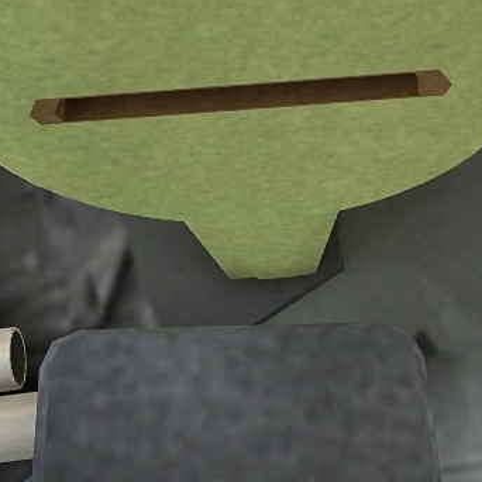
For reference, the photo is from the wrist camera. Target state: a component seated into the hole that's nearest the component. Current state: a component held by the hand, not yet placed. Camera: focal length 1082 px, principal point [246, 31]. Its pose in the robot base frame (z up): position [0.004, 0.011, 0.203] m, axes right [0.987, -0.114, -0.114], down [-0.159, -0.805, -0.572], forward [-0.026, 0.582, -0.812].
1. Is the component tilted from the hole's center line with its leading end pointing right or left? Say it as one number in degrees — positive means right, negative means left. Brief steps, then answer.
Leading end at [232, 325]
20 mm back along its center line: [237, 456]
If it were straight, that would be at [235, 456]
The difference has a component of 2.1 px right
At about 6.75 px/mm, that's 2.1 / 6.75 = 0.3 mm
Its tail end leans asin(0.3 / 20) = 1° that way, so its leading end points left
So: -1
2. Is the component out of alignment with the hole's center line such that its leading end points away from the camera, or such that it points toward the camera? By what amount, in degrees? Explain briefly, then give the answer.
Leading end at [232, 325]
20 mm back along its center line: [237, 456]
If it were straight, that would be at [235, 456]
The difference has a component of 0.3 px toward the camera
At about 1.74 px/mm, that's 0.3 / 1.74 = 0.2 mm
Its tail end leans asin(0.2 / 20) = 1° that way, so its leading end points away from the camera
So: 1° away
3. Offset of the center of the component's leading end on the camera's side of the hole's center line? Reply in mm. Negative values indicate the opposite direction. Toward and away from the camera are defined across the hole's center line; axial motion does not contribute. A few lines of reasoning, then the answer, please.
Leading end at [232, 325], hole at [237, 97]
Gap along the axis ≈ 33.2 mm
Pushed straight in, it lands at [228, 142]
Its miss has a component of 44.4 px away from the camera
Scale that way ≈ 2.99 px/mm
Offset = 44.4 / 2.99 = 14.8 mm
So: -14.8
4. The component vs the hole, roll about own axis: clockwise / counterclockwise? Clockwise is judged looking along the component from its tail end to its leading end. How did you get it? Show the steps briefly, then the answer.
Across its leading end, its midline runs from [57, 330] to [403, 320]
Matched to the hole, that would run from [61, 338] to [405, 312]
So it's rolled about 8° clockwise
So: clockwise
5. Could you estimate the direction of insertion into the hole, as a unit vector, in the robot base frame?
[0.09, 1.00, 0.00]
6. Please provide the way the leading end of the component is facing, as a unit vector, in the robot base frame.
[0.07, 1.00, -0.01]
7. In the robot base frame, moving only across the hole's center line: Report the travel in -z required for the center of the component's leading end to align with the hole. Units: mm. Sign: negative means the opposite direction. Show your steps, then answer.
Move right ≈ 1.7 mm, along [0.99, -0.09, -0.11]
Move away from the camera ≈ -14.9 mm, along [-0.11, 0.01, -0.99]
z: 1.7 × -0.11 + -14.9 × -0.99 = 14.6 mm
So: -14.6
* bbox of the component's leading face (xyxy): [57, 316, 403, 334]
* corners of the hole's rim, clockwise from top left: [49, 100], [427, 71], [425, 95], [59, 122]
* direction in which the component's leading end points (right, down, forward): [-0.04, -0.81, 0.58]
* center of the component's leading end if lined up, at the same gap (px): [242, 289]
